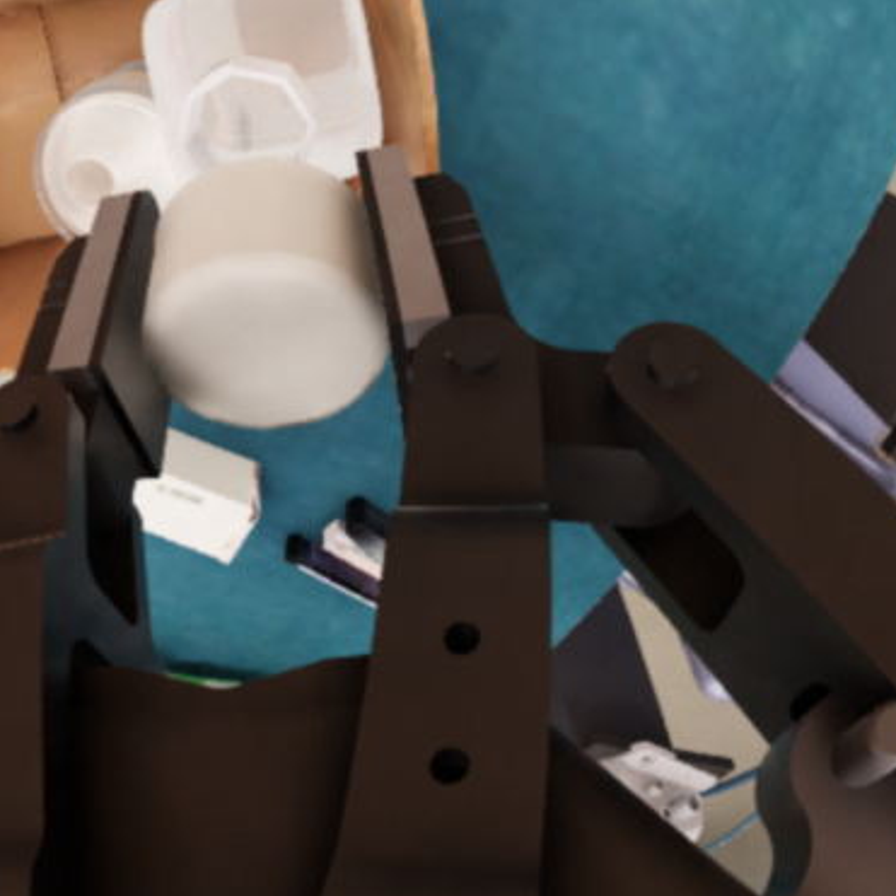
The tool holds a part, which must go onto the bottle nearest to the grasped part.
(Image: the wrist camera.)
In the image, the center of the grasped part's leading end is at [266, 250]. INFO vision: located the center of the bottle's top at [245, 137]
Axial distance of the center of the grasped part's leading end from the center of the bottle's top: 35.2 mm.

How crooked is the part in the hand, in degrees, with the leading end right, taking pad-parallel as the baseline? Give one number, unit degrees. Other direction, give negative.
0

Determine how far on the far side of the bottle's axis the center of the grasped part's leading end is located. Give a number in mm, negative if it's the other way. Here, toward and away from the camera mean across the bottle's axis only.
6

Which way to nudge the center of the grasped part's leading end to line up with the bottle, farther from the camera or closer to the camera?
Closer

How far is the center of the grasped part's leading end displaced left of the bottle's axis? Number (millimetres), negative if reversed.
-9

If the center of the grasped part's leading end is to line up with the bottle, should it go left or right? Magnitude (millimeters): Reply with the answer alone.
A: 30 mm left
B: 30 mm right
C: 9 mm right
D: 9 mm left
D

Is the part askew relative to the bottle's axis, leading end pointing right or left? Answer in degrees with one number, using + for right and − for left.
-9

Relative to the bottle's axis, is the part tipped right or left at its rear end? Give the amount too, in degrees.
Right, 9°

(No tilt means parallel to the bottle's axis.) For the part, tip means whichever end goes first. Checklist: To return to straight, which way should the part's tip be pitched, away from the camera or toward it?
The tip should be pitched 16° away from the camera.

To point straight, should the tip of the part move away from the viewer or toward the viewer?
away

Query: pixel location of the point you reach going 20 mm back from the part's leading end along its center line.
[264, 352]

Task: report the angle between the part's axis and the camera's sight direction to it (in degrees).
40°

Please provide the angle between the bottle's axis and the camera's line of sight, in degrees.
15°

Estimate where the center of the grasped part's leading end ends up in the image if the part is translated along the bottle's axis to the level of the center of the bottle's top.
[281, 180]
